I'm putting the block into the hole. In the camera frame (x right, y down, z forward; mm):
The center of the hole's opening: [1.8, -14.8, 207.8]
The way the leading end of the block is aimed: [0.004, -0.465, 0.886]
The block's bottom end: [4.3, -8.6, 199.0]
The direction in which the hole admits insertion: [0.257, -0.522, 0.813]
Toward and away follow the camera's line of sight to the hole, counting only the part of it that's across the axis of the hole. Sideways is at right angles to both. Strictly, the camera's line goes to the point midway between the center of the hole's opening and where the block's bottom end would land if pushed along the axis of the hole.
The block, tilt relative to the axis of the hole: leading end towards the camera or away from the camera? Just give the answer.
Away

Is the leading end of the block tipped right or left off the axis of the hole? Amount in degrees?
Left, 11 deg

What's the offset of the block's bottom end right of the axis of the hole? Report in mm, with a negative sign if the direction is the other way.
5.0
